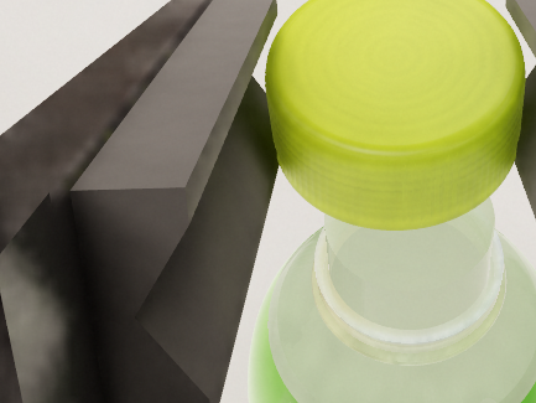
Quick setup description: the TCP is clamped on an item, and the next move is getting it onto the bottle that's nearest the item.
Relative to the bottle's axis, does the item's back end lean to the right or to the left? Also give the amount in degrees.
left, 0.8°

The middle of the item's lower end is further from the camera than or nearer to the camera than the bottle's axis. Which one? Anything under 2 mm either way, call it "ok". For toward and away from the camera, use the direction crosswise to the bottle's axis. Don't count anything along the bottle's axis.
nearer

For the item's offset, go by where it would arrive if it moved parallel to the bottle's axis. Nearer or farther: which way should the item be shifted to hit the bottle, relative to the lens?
Farther
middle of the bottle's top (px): (409, 216)
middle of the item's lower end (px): (395, 128)
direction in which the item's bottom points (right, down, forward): [0.04, 0.61, 0.79]
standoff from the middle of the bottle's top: 26.7 mm
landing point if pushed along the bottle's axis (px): (396, 247)
